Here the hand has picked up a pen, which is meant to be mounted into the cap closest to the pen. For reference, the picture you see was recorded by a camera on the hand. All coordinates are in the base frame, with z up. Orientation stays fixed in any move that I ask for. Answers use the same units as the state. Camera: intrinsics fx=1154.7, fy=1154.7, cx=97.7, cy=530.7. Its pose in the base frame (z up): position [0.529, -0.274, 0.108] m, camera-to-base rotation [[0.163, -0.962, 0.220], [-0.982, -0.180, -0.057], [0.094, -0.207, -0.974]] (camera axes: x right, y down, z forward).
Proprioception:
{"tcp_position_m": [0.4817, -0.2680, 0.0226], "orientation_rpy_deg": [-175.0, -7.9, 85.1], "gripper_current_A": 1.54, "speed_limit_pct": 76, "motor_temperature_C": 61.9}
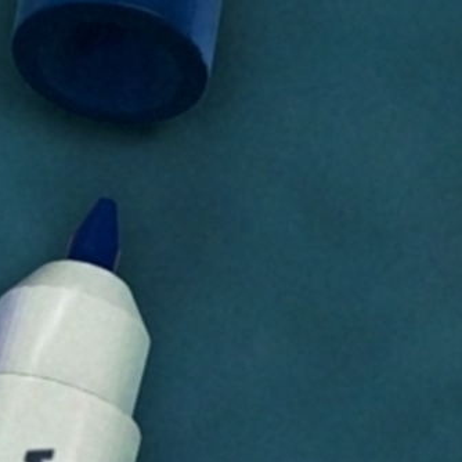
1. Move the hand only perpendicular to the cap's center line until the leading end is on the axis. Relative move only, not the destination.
[0.0001, 0.0020, -0.0069]

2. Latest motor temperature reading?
61.9 C
